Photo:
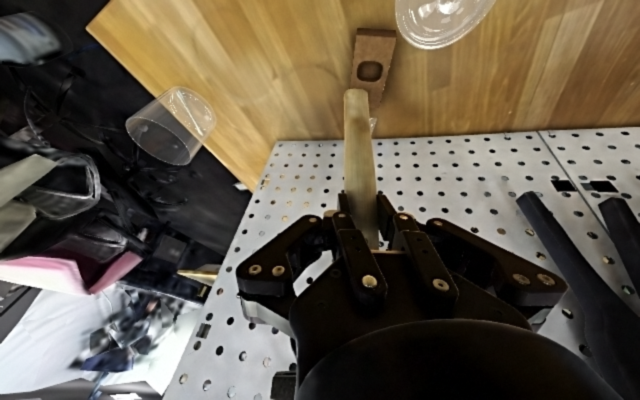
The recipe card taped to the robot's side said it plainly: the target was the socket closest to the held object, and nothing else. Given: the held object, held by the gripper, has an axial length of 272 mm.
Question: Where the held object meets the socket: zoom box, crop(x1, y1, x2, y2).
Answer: crop(270, 60, 390, 180)
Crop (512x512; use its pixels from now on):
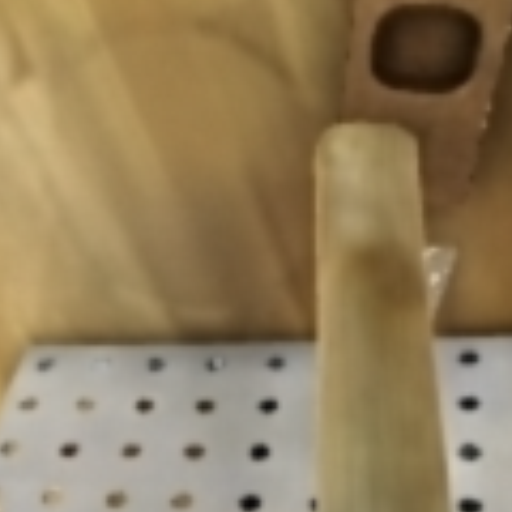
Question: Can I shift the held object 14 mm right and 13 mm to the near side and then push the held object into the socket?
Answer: Not yet. Tilt the held object's back end 6 degrees left and 9 degrees to the near side, pivoting on its leading end. Then make that move, and push it straight in.
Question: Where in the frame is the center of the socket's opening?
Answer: x=424, y=50
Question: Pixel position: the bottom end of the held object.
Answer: x=365, y=153
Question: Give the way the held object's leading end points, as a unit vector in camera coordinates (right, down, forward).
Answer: [0.05, -0.89, 0.46]
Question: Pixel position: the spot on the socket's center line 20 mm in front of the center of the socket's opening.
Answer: x=423, y=82
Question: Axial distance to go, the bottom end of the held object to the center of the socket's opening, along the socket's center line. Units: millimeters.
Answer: Hard to tell from this far: roughly 22 to 53 mm. A closer look would settle it.
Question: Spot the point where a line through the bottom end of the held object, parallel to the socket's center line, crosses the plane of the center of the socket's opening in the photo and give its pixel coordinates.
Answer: x=371, y=99
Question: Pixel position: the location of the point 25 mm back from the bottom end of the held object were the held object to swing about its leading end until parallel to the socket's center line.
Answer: x=358, y=201
